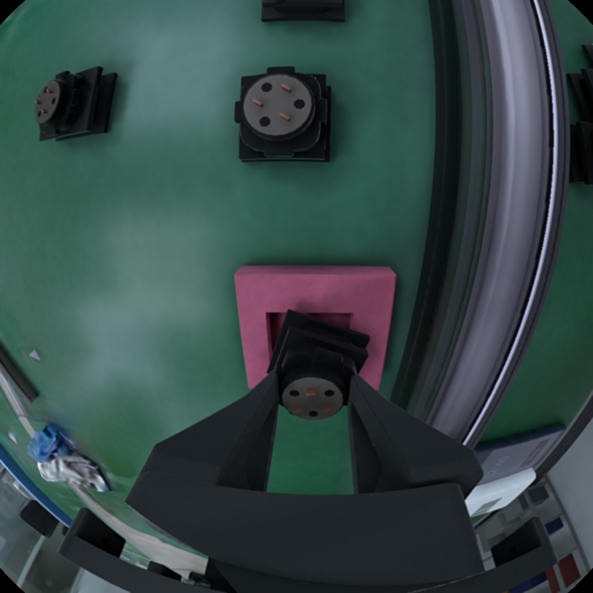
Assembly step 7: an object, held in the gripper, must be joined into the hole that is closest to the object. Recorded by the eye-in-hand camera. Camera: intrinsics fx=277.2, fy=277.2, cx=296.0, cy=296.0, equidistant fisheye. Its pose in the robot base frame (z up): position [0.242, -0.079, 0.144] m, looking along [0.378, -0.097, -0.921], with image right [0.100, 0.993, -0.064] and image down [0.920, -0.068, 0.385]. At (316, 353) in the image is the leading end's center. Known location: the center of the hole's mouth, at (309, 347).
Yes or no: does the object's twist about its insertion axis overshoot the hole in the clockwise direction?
Yes
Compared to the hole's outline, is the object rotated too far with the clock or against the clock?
with
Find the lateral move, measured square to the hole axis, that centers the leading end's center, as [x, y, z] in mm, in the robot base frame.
[-0.2, -3.8, 0.0]
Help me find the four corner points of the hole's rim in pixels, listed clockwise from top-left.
(265, 312), (353, 312), (347, 377), (270, 376)
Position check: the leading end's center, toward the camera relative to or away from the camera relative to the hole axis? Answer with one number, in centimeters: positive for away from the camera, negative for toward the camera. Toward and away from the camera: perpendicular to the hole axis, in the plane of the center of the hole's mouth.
0.0
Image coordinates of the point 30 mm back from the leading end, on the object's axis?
(313, 391)
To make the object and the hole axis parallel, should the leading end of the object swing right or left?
left
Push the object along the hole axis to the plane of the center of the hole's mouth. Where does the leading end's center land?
(316, 347)
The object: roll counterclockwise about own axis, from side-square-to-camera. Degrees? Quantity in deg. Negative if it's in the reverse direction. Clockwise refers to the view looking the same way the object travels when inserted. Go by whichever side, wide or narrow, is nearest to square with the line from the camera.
-16
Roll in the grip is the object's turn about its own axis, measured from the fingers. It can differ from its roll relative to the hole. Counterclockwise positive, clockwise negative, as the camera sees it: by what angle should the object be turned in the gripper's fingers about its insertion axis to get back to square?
18°
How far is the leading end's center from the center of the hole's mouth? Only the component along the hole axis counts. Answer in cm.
0.6 cm
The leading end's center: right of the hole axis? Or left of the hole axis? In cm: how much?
right, 0.4 cm
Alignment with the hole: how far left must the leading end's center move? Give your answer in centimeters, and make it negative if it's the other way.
0.4
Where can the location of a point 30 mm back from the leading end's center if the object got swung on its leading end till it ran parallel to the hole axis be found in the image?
(315, 391)
